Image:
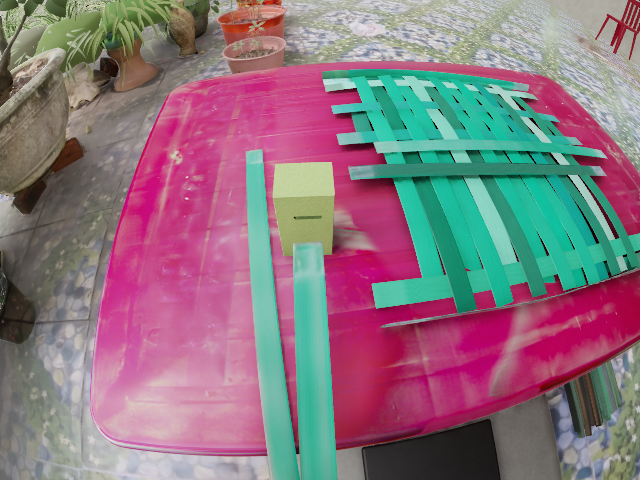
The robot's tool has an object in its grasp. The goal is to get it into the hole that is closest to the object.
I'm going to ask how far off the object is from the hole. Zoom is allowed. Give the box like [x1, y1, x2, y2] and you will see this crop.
[230, 160, 380, 310]
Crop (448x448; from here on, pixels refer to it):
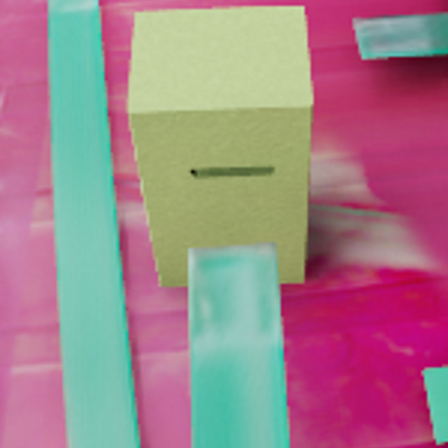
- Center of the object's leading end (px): [232, 244]
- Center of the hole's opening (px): [233, 172]
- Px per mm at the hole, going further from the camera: 3.2
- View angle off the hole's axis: 51°
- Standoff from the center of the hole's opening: 21 mm
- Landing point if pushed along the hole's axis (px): [230, 150]

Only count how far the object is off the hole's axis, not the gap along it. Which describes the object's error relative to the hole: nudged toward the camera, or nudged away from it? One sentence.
It's nudged toward the camera.

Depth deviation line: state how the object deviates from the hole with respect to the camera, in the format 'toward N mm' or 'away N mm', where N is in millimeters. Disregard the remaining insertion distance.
toward 6 mm

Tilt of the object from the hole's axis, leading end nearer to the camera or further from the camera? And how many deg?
Nearer, 4°

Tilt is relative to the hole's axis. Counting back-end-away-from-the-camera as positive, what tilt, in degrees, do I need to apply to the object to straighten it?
-4 degrees

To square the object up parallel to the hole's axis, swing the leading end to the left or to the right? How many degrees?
Right, 1°
